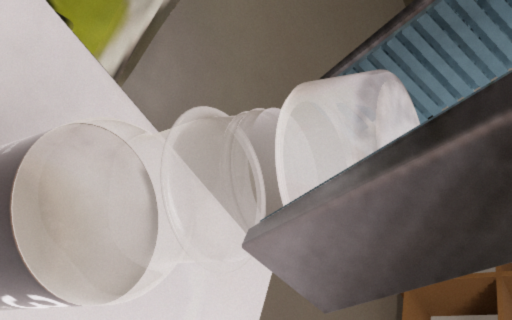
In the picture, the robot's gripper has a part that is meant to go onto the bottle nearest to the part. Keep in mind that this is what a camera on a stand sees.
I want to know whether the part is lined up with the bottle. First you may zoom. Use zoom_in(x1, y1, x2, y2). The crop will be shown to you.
zoom_in(180, 40, 440, 300)
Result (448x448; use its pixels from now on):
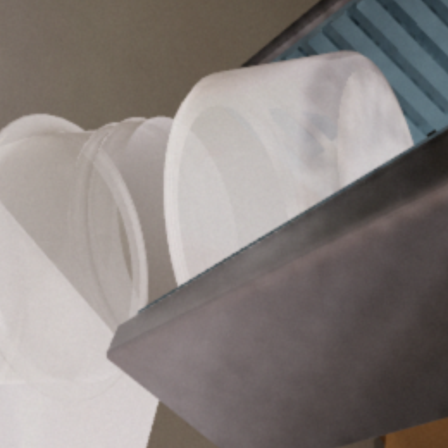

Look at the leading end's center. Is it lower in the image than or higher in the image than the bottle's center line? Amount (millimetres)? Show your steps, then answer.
Leading end at (241, 230), bottle at (165, 236)
Gap along the axis ≈ 9.6 mm
Pushed straight on, it lands at (179, 242)
Its miss has a component of 7.6 px toward the bottom of the picture
Scale that way ≈ 7.28 px/mm
Offset = 7.6 / 7.28 = 1.0 mm
So: Lower, 1.0 mm

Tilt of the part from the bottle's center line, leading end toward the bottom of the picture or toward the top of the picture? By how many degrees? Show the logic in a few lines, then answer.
Leading end at (241, 230)
10 mm back along its center line: (311, 219)
If it were straight, that would be at (311, 217)
The difference has a component of 2.0 px toward the bottom of the picture
At about 7.81 px/mm, that's 2.0 / 7.81 = 0.3 mm
Its rear end leans asin(0.3 / 10) = 2° that way, so its leading end points toward the top of the picture
So: Up, 2°

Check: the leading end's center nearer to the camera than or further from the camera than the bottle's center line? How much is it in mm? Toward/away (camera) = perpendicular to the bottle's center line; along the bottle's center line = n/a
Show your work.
Leading end at (241, 230), bottle at (165, 236)
Gap along the axis ≈ 9.6 mm
Pushed straight on, it lands at (179, 242)
Its miss has a component of 12.9 px further from the camera
Scale that way ≈ 3.58 px/mm
Offset = 12.9 / 3.58 = 3.6 mm
So: Further, 3.6 mm

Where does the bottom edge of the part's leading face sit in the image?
(267, 387)

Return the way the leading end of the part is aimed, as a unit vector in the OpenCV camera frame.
[-0.84, 0.15, 0.52]

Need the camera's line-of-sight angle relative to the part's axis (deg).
65°
